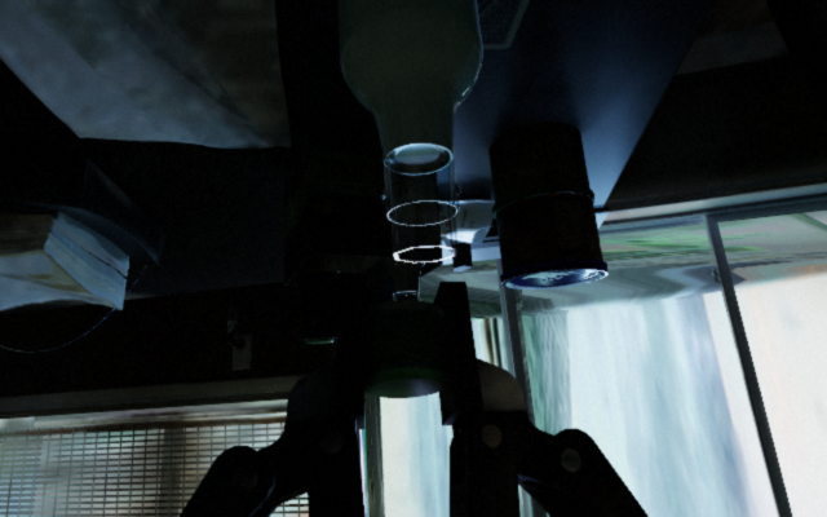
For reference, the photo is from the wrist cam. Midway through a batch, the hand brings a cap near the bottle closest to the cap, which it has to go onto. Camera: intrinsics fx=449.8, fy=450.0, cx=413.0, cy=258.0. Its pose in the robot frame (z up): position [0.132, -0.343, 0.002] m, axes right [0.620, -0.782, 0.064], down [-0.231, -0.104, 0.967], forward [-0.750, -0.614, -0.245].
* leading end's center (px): (402, 317)
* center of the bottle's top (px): (425, 254)
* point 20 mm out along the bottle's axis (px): (430, 320)
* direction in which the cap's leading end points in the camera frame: [-0.06, -0.86, 0.50]
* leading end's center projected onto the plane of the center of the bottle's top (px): (399, 256)
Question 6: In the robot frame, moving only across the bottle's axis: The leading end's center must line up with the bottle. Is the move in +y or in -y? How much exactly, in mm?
-y, 6 mm
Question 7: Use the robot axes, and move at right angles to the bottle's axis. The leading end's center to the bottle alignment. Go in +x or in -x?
+x
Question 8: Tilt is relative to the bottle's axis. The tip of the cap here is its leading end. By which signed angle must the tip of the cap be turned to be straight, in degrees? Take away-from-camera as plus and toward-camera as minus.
-16°
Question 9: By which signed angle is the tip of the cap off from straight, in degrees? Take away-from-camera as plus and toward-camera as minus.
+16°
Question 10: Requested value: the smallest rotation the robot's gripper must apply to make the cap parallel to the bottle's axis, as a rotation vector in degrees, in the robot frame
[10, -12, 0]
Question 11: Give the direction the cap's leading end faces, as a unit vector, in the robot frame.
[-0.21, -0.18, -0.96]
